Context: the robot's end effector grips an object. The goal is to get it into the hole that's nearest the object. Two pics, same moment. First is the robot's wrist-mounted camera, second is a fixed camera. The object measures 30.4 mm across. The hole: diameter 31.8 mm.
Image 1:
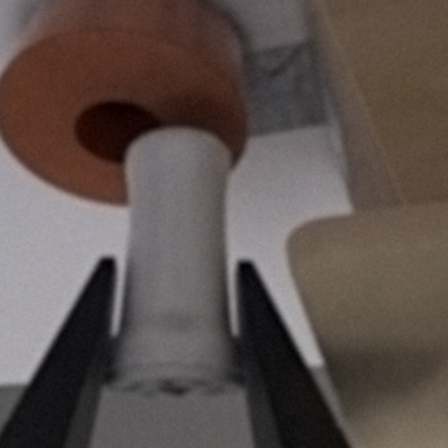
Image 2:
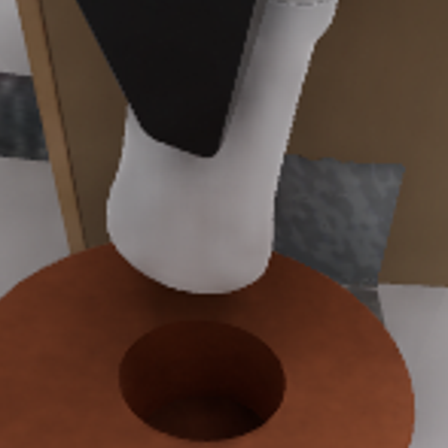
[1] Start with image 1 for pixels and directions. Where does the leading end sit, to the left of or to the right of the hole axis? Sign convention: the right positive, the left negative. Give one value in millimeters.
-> +19.2

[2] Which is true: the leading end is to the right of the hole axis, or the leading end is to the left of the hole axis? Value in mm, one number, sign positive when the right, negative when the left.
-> +19.2

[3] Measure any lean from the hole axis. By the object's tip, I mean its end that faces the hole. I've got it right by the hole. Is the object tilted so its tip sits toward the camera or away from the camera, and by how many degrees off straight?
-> Tip toward the camera, 8°

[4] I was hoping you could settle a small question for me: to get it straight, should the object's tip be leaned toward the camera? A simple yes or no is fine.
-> No

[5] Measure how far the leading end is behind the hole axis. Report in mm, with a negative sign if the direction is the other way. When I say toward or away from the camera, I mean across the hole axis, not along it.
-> -11.3

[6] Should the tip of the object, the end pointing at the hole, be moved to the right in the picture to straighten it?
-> Yes

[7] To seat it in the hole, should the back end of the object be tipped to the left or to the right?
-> left

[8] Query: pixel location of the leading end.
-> (178, 154)

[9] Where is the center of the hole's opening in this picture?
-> (120, 134)

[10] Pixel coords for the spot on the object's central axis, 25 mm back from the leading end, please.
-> (177, 240)

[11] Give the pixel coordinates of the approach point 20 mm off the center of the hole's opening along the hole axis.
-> (110, 184)

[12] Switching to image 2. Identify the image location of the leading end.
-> (190, 241)

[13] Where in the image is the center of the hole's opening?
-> (204, 377)

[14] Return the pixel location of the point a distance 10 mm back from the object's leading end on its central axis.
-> (197, 199)

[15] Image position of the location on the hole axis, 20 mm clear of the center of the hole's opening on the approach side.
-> (202, 302)

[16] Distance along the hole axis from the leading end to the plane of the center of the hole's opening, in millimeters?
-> 14.8 mm

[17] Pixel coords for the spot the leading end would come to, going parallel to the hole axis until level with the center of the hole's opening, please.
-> (192, 298)

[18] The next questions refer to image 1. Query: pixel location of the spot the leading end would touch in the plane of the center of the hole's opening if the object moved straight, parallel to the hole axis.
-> (181, 118)
